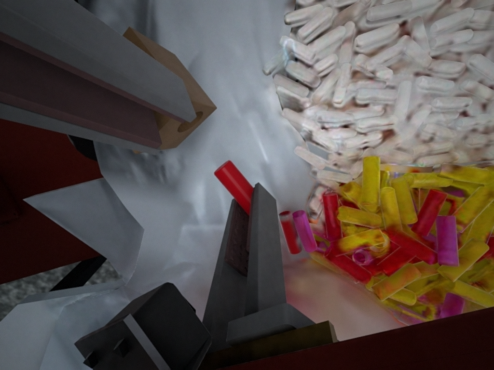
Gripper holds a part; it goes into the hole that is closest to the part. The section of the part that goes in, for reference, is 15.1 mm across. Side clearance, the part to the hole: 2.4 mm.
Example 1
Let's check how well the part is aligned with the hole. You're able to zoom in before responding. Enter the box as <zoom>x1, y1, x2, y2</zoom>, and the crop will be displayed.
<zoom>130, 60, 290, 220</zoom>
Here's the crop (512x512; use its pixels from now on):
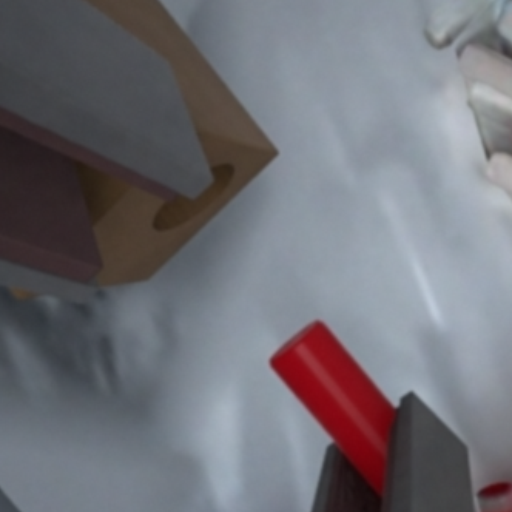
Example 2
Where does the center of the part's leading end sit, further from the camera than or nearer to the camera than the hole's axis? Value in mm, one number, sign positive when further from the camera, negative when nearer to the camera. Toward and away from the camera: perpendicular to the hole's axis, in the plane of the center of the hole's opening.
9.4
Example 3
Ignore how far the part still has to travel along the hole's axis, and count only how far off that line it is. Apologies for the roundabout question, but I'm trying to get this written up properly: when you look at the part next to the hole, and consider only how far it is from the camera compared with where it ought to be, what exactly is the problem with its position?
It's too far from the camera
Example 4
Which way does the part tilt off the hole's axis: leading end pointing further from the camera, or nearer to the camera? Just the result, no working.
nearer
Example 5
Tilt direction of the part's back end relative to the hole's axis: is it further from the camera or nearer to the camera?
further
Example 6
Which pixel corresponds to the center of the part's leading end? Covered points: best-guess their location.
(293, 340)
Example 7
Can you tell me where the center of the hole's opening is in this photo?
(194, 198)
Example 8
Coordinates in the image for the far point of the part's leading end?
(291, 337)
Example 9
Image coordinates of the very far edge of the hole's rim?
(203, 210)
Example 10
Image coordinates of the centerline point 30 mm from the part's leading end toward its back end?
(380, 443)
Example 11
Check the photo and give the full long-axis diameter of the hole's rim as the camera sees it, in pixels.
101 px
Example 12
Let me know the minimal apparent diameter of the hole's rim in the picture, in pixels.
32 px
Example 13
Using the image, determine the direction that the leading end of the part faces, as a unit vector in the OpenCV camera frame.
[-0.62, -0.75, -0.24]
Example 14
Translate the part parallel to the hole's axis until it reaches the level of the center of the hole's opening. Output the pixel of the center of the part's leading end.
(194, 216)
